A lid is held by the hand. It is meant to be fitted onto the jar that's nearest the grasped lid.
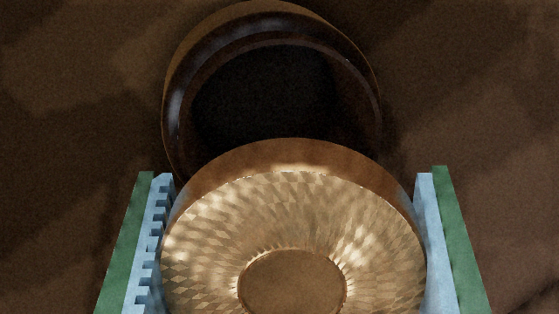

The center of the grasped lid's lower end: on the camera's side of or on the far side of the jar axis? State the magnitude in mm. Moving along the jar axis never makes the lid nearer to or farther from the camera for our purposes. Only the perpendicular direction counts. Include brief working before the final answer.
Leading end at (292,247), jar at (281,141)
Gap along the axis ≈ 13.4 mm
Pushed straight on, it lands at (283,220)
Its miss has a component of 74.4 px away from the camera
Scale that way ≈ 3.96 px/mm
Offset = 74.4 / 3.96 = 18.8 mm
Answer: Far side, 18.8 mm
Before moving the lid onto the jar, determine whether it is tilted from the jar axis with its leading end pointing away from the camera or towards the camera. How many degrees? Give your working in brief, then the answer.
Leading end at (292,247)
10 mm back along its center line: (292,277)
If it were straight, that would be at (300,270)
The difference has a component of 4.9 px away from the camera
At about 4.24 px/mm, that's 4.9 / 4.24 = 1.2 mm
Its back end leans asin(1.2 / 10) = 7° that way, so its leading end points towards the camera
Answer: Towards, 7°
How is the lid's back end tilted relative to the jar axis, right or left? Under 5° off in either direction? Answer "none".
Left
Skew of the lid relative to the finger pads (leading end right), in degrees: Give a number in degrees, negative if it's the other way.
0
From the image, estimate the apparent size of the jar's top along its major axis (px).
207 px
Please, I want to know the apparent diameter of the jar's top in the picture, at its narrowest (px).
193 px
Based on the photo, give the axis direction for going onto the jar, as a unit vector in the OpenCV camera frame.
[-0.14, -0.34, 0.93]
